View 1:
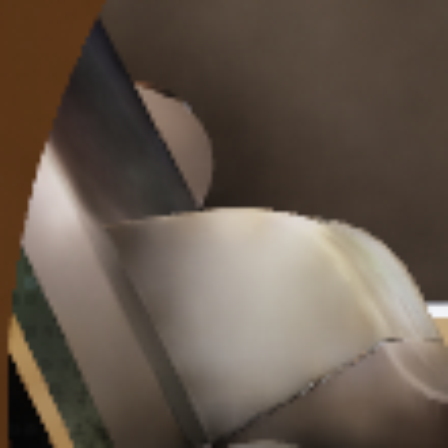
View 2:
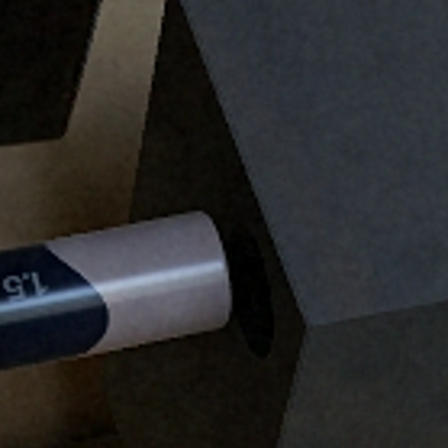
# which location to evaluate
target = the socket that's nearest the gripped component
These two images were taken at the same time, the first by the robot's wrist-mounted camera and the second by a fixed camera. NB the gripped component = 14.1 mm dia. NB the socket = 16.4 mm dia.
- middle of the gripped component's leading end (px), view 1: (151, 169)
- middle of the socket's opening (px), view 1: (129, 164)
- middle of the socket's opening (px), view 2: (250, 290)
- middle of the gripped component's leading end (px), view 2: (222, 266)
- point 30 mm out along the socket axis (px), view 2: (8, 336)
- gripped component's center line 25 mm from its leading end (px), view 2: (21, 307)
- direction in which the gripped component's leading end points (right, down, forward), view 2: [0.95, -0.20, 0.25]
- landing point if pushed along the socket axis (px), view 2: (242, 263)
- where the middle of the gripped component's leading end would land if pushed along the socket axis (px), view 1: (162, 172)
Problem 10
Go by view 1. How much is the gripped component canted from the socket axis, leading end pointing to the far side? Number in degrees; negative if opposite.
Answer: -1
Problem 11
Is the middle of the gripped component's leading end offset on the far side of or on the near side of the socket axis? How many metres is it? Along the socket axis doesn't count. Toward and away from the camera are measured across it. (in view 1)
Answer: near side, 0.004 m
